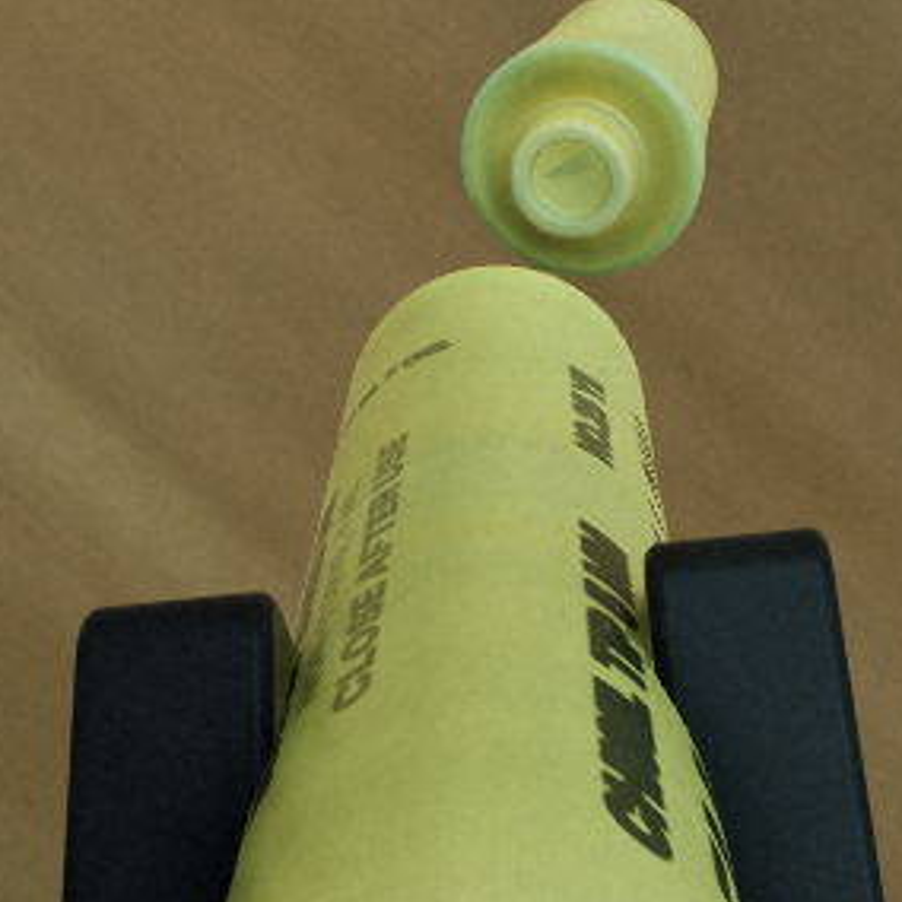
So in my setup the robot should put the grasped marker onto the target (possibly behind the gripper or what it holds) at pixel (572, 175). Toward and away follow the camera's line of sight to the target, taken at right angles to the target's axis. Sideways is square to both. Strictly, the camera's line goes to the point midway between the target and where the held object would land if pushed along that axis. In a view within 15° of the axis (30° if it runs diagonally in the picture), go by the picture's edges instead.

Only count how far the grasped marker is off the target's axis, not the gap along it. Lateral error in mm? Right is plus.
3.1 mm

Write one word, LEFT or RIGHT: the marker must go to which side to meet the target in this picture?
LEFT

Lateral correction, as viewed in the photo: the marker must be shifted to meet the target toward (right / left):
Left

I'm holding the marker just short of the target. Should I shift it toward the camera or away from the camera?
I should shift it toward the camera.

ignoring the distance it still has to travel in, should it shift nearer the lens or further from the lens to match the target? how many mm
nearer the lens, 5.6 mm

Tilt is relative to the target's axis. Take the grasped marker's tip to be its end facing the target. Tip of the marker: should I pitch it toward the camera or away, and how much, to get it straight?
Toward, 13°

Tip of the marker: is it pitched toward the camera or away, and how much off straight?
Away, 13°

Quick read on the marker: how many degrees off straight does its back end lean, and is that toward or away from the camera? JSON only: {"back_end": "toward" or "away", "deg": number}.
{"back_end": "toward", "deg": 13}

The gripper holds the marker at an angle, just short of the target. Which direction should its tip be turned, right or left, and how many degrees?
Right, 6 degrees

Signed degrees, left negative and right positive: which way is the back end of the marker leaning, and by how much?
+6°

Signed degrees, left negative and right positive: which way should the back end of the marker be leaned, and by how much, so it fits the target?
-6°
